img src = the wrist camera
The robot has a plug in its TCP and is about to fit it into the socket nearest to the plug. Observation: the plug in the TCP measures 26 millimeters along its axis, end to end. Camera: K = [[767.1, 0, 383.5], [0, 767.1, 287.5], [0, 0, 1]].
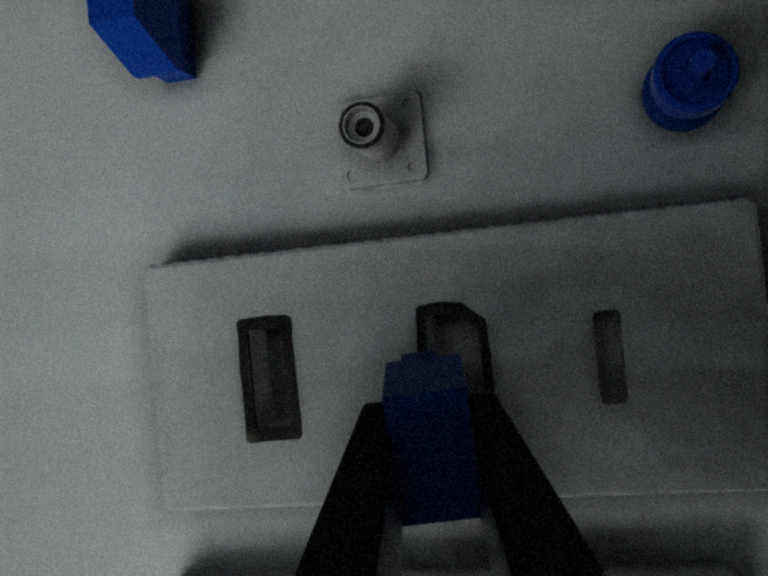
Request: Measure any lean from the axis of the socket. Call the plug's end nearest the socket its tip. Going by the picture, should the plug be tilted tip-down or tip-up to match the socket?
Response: tip-down
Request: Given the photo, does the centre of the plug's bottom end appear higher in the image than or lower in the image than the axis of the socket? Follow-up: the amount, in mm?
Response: 5.4 mm lower
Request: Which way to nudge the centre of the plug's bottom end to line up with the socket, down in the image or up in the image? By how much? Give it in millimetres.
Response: 5.4 mm up
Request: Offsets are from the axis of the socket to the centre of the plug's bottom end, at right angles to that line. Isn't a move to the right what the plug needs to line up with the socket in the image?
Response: Yes
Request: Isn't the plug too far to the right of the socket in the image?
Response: No
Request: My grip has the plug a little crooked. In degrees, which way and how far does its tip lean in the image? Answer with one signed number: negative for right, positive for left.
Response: 10°
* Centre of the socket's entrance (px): (453, 362)
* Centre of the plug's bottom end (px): (430, 394)
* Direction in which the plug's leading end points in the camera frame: [0.04, -0.23, 0.97]
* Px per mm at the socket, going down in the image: 5.4
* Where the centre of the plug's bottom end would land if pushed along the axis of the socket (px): (433, 391)
